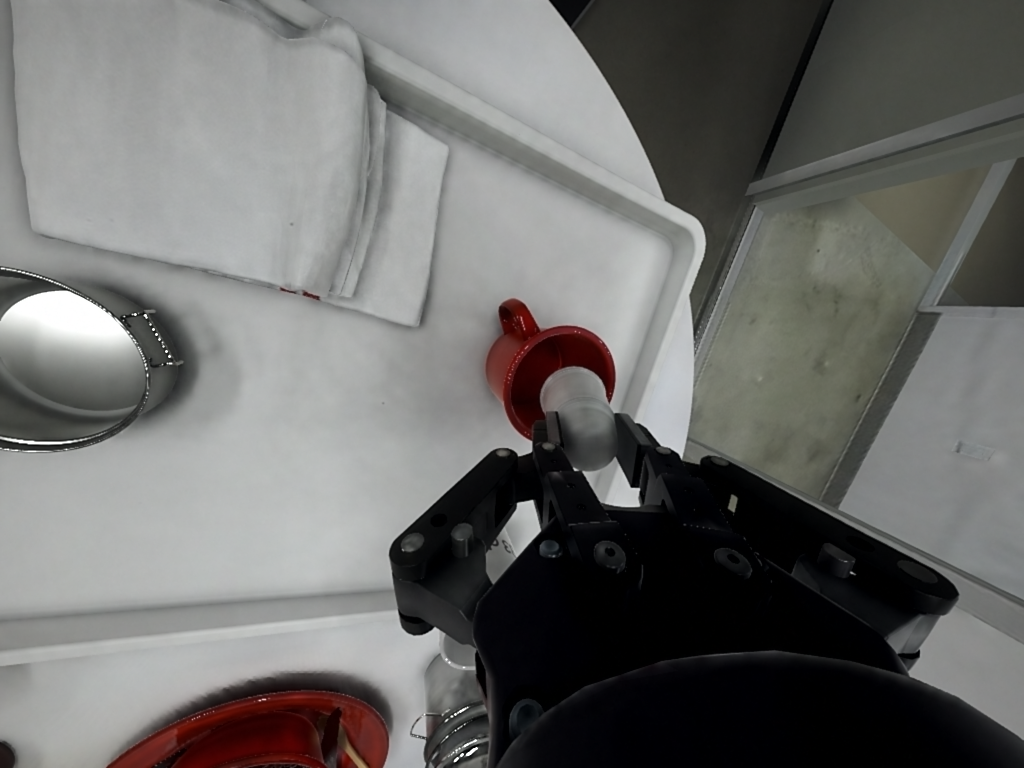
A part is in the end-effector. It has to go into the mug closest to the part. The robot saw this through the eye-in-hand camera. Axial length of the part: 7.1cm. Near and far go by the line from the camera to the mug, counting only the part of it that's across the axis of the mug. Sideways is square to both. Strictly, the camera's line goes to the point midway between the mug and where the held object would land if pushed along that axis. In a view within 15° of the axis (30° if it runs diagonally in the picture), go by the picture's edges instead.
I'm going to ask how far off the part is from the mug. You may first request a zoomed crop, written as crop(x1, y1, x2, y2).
crop(480, 240, 750, 510)
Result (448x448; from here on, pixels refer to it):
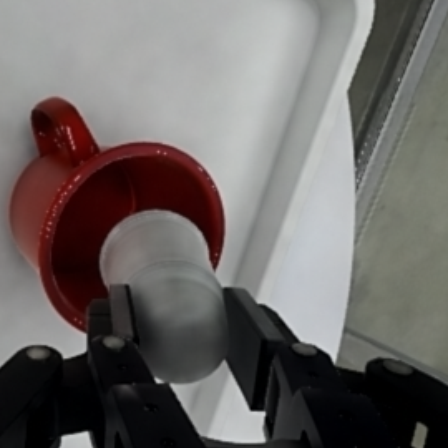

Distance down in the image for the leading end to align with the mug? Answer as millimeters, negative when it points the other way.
-2.2

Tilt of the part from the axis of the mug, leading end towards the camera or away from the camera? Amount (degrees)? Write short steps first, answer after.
Leading end at (153, 261)
50 mm back along its center line: (173, 316)
If it were straight, that would be at (228, 306)
The difference has a component of 33.9 px towards the camera
At about 2.33 px/mm, that's 33.9 / 2.33 = 14.5 mm
Its back end leans asin(14.5 / 50) = 17° that way, so its leading end points away from the camera
Answer: Away, 17°

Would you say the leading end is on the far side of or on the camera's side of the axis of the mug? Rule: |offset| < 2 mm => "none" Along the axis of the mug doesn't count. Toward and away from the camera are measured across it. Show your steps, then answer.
Leading end at (153, 261), mug at (139, 247)
Gap along the axis ≈ 9.8 mm
Pushed straight in, it lands at (142, 254)
Its miss has a component of 5.5 px away from the camera
Scale that way ≈ 1.9 px/mm
Offset = 5.5 / 1.9 = 2.9 mm
Answer: Far side

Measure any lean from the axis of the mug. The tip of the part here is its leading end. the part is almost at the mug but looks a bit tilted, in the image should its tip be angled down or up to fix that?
its tip should be angled down.

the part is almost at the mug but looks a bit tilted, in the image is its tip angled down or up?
its tip is angled up.

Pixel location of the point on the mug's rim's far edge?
(203, 284)

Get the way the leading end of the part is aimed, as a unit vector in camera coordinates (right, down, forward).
[0.06, -0.32, 0.95]
